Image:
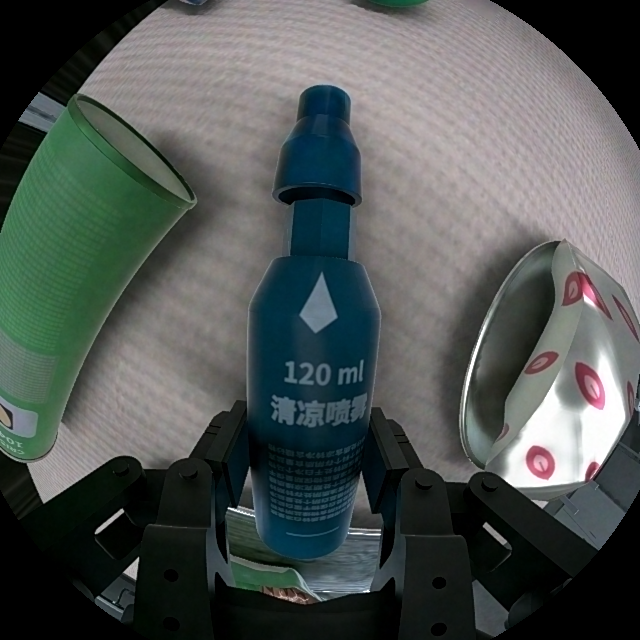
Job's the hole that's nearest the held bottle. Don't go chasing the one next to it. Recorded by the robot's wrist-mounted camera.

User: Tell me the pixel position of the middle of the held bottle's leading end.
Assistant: [321, 211]
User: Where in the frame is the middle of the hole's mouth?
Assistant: [316, 199]
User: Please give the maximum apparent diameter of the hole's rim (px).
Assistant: 77
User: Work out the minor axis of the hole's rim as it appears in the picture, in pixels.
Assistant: 22
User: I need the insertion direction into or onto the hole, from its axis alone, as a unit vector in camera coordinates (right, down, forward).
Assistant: [0.07, -0.98, -0.18]
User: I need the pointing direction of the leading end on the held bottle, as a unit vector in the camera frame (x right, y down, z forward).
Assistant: [0.07, -0.99, -0.08]
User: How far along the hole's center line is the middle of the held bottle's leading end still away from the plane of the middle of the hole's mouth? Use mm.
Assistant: 3 mm
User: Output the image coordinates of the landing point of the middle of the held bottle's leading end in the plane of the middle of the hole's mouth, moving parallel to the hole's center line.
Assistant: [322, 202]
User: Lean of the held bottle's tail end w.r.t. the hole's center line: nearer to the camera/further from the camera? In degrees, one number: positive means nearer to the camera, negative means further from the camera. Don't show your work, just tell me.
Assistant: 6
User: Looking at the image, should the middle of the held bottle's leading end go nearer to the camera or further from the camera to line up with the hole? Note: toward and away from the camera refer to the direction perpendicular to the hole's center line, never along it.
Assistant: nearer
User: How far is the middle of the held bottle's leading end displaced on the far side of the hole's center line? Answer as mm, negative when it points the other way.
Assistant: 2
